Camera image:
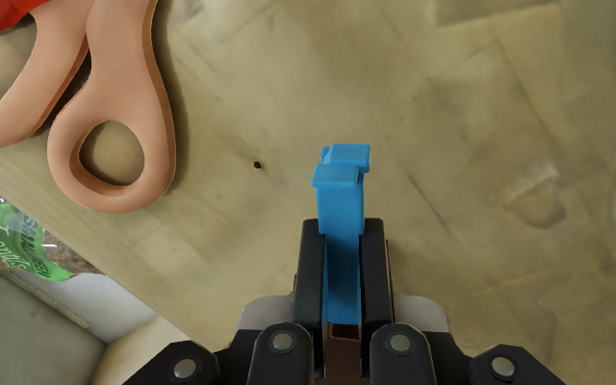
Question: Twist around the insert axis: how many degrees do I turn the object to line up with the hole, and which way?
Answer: 6°, counterclockwise
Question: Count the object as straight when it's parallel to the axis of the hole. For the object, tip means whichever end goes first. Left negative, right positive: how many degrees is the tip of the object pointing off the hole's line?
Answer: 11°
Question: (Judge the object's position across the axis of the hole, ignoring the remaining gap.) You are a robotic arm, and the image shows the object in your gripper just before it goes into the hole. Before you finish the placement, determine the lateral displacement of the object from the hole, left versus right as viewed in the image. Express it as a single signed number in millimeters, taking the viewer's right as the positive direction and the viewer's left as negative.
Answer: -2.5 mm
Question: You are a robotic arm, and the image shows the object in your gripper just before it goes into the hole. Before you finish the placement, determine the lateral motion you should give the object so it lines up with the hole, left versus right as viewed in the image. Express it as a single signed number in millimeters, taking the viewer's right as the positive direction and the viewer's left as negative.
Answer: +2.5 mm
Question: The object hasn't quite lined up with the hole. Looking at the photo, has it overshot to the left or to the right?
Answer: It has overshot to the left.
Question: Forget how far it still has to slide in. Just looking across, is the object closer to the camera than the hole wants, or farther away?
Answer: closer
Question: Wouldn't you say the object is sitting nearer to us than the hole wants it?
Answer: Yes
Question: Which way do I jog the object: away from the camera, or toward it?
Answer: away
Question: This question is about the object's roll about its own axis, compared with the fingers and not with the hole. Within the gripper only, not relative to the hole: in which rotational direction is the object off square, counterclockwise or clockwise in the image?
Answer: Clockwise
